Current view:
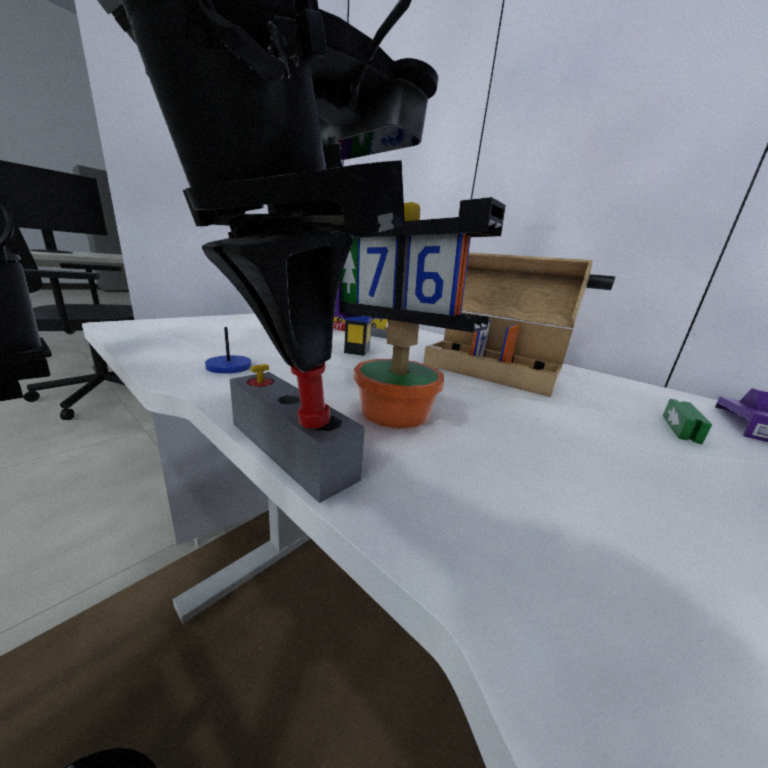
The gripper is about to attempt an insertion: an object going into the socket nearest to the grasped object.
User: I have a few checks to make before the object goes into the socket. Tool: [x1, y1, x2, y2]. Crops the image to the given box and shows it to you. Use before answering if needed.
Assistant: [250, 360, 380, 490]
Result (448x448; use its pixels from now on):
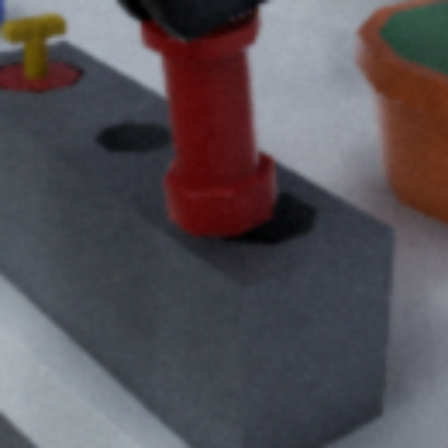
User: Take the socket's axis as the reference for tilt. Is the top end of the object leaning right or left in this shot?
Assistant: Left.
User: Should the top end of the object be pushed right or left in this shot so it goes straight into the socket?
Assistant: Right.
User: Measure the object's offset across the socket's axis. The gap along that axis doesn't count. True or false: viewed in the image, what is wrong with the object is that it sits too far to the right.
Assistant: False
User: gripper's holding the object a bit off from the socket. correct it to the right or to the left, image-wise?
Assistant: to the right
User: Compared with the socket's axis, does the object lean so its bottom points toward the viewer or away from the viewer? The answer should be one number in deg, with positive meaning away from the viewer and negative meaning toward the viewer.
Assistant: +5
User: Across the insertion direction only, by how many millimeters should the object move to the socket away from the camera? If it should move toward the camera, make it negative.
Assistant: +4.1 mm
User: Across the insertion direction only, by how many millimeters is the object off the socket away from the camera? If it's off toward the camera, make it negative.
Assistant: -4.1 mm
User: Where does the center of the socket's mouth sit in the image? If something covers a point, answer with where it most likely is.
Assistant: (259, 216)
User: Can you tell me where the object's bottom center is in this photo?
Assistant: (224, 210)
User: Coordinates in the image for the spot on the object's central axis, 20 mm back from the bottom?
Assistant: (213, 117)
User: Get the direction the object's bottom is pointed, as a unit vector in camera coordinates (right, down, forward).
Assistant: [0.01, 0.89, 0.45]
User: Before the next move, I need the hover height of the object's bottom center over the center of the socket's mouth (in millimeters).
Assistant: 3.4
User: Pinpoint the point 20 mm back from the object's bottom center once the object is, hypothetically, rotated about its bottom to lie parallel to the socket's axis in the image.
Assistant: (225, 113)
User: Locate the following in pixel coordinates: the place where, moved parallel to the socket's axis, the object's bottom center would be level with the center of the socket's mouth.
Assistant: (224, 226)
